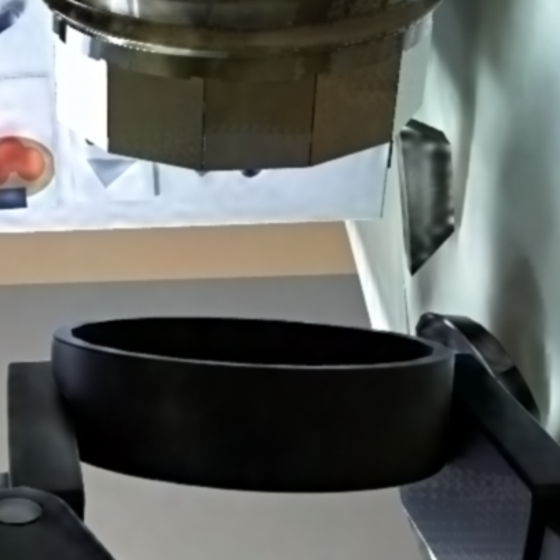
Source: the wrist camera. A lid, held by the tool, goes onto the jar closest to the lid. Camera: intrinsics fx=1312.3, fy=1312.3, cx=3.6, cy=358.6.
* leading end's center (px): (248, 338)
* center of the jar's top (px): (232, 93)
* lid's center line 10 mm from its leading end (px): (243, 419)
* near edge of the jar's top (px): (227, 171)
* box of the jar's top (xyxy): [54, 31, 418, 170]
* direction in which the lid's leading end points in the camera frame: [0.03, -0.99, -0.15]
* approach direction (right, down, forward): [-0.06, -0.83, -0.55]
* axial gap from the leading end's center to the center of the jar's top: 28.1 mm
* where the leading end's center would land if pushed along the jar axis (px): (259, 122)

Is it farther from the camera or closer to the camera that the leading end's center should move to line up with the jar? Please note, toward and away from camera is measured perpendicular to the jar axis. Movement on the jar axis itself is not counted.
farther

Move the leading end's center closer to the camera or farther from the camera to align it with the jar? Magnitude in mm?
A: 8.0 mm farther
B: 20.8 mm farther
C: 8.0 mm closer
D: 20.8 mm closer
A

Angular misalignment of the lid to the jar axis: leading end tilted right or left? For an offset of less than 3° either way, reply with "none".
none

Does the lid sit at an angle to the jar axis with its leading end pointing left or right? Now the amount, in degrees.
0.4° right

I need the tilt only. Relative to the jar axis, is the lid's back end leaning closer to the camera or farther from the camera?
closer
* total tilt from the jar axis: 25.4°
